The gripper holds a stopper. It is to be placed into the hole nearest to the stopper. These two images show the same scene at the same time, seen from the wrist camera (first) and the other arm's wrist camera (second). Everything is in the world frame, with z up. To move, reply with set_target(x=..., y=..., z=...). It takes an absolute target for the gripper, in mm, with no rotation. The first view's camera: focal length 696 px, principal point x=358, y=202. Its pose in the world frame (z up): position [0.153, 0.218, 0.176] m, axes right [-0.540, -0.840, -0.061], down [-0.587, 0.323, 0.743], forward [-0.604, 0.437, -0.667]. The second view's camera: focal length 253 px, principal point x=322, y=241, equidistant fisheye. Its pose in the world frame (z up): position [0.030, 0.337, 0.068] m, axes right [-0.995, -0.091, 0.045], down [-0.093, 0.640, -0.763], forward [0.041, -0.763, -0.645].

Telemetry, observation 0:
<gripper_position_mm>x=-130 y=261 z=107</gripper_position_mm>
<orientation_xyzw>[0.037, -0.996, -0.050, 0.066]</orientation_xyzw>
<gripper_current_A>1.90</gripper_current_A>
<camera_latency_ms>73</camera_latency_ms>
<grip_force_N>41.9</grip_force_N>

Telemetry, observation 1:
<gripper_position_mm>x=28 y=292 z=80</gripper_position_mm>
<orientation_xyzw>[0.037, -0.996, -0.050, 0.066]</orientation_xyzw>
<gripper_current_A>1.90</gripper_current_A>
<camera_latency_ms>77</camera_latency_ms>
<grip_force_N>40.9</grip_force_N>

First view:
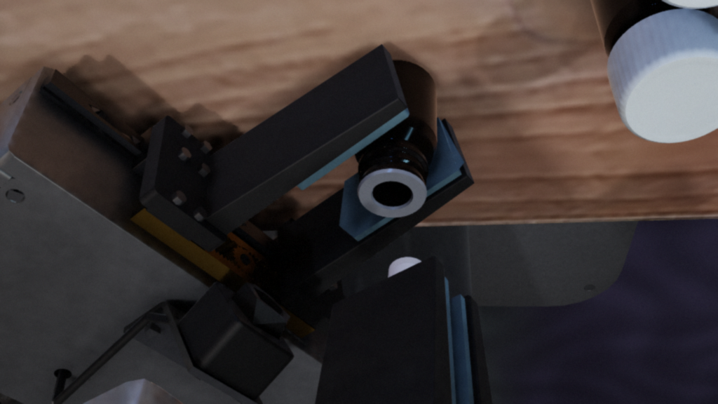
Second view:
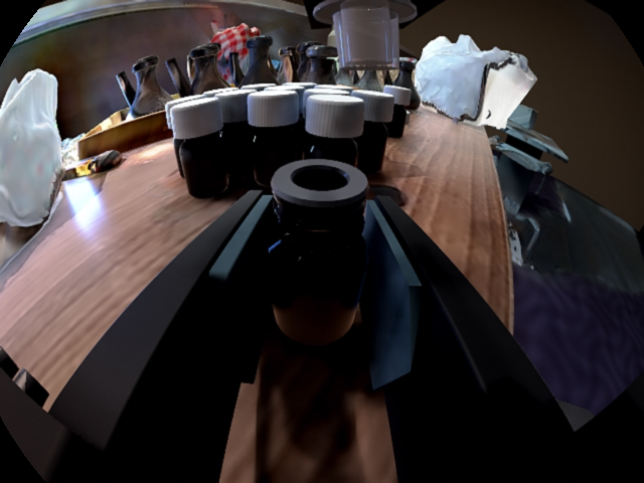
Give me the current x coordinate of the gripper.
28 mm
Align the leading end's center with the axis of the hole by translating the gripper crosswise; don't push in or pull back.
set_target(x=35, y=293, z=80)
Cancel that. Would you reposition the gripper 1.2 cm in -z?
set_target(x=28, y=292, z=68)
